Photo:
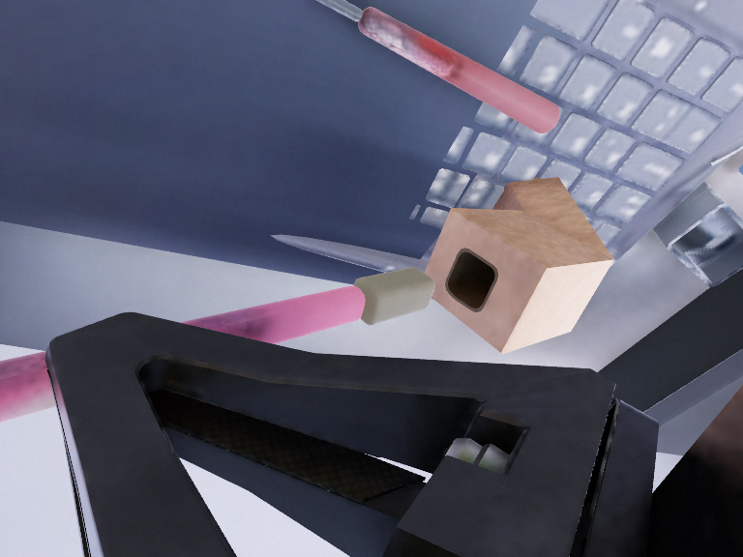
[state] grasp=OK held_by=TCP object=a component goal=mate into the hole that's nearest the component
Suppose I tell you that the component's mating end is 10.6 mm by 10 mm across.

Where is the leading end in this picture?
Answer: (420, 287)

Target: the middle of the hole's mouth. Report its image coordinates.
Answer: (470, 280)

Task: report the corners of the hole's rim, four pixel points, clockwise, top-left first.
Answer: (462, 248), (498, 271), (477, 313), (444, 288)

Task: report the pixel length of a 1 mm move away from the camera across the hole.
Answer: 2.5

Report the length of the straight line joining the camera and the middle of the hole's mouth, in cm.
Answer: 16.2 cm

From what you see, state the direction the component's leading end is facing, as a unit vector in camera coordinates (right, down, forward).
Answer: [0.72, -0.16, 0.68]

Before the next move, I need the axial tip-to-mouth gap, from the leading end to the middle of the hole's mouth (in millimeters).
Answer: 28 mm

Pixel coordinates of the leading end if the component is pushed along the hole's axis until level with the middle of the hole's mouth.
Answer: (478, 279)

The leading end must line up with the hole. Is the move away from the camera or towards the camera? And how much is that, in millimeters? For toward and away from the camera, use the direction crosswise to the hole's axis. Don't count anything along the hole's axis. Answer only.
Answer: away, 3 mm

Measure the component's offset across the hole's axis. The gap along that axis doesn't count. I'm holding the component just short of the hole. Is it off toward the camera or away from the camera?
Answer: It's off toward the camera.

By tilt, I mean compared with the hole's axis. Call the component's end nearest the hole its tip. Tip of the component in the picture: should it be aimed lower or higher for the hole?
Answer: lower

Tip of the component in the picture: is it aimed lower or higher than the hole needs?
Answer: higher
